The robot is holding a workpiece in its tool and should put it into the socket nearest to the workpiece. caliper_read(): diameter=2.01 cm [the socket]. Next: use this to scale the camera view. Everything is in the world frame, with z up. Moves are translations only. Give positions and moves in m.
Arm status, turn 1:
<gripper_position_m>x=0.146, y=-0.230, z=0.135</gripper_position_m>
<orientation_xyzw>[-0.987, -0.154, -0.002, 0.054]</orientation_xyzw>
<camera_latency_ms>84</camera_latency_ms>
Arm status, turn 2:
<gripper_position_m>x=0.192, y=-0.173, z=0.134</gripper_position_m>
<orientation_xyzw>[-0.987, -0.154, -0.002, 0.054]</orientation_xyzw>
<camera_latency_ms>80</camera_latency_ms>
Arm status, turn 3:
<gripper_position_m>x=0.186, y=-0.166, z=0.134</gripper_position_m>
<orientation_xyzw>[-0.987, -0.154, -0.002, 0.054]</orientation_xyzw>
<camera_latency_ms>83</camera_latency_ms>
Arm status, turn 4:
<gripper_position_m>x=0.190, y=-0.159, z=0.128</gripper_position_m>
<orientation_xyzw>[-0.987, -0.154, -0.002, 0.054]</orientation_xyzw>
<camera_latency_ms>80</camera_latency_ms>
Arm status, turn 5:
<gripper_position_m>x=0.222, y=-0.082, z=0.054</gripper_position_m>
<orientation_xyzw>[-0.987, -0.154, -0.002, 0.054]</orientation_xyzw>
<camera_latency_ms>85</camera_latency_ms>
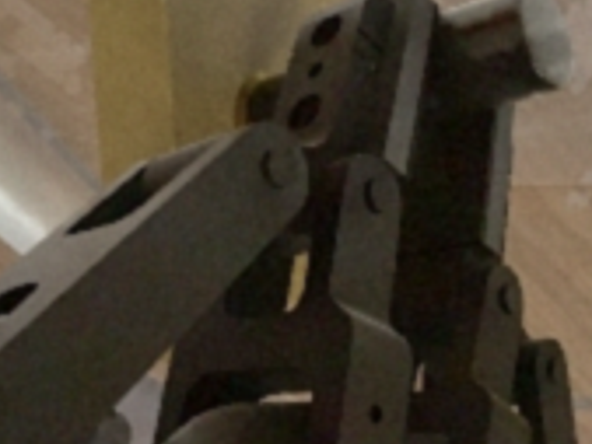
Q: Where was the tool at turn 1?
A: x=0.146, y=-0.230, z=0.135

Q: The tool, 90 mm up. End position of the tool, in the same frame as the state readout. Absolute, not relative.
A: x=0.222, y=-0.082, z=0.144
